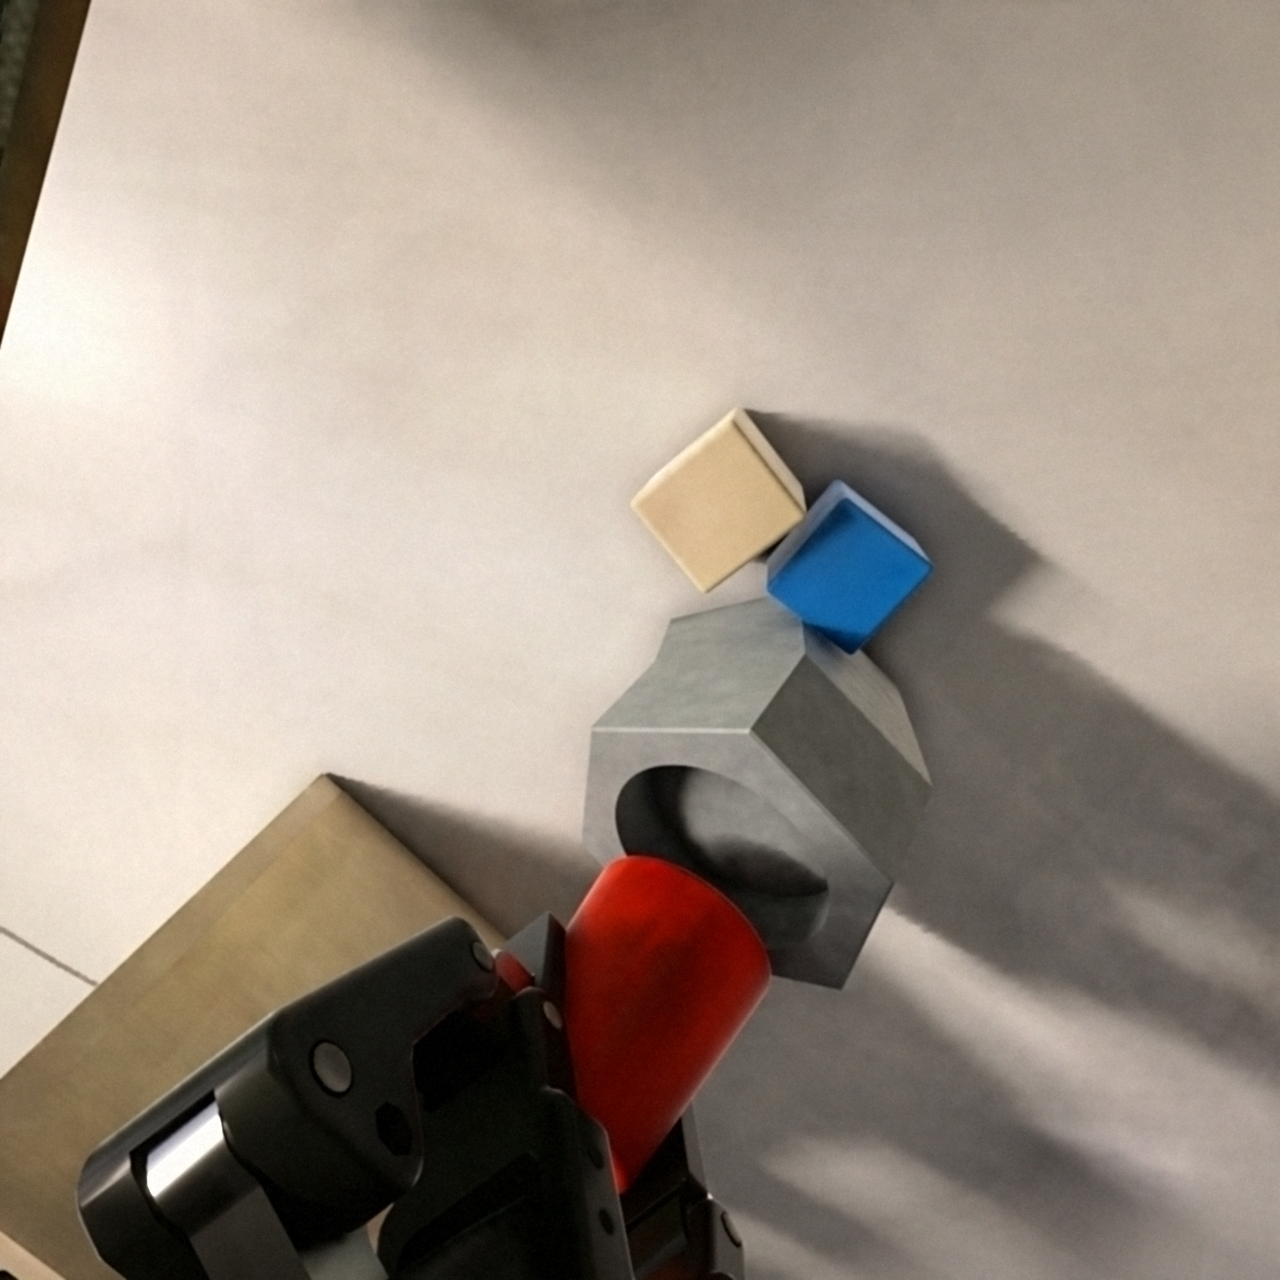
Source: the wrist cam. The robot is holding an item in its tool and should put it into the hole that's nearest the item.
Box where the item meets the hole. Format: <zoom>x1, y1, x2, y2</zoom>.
<zoom>530, 720, 1020, 1210</zoom>
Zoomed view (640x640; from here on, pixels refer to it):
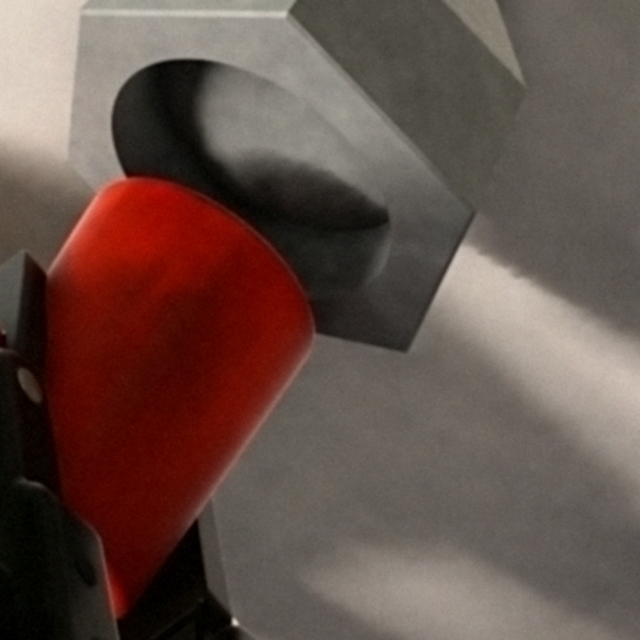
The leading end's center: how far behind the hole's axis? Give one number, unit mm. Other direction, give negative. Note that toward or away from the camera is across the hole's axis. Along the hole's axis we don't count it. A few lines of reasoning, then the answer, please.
Leading end at [201, 271], hole at [241, 183]
Gap along the axis ≈ 3.2 mm
Pushed straight in, it lands at [209, 258]
Its miss has a component of 79.7 px away from the viewer
Scale that way ≈ 3.21 px/mm
Offset = 79.7 / 3.21 = 24.8 mm
=> 24.8
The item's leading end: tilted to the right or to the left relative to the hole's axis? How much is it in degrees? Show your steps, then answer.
Leading end at [201, 271]
30 mm back along its center line: [111, 405]
If it were straight, that would be at [116, 404]
The difference has a component of 4.2 px to the left
At about 6.18 px/mm, that's 4.2 / 6.18 = 0.7 mm
Its rear end leans asin(0.7 / 30) = 1° that way, so its leading end points to the right
=> Right, 1 degree
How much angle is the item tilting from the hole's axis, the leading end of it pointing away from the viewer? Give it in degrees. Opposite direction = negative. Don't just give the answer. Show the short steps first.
Leading end at [201, 271]
30 mm back along its center line: [111, 405]
If it were straight, that would be at [116, 404]
The difference has a component of 4.2 px away from the viewer
At about 2.67 px/mm, that's 4.2 / 2.67 = 1.6 mm
Its rear end leans asin(1.6 / 30) = 3° that way, so its leading end points toward the viewer
=> -3
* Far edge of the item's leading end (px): [169, 320]
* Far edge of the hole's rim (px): [196, 256]
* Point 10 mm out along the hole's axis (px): [215, 224]
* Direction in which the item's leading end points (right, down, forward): [0.54, -0.51, 0.67]
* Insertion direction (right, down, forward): [0.51, -0.49, 0.71]
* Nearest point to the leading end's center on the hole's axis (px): [233, 196]
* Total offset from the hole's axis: 24.9 mm
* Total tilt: 3 degrees
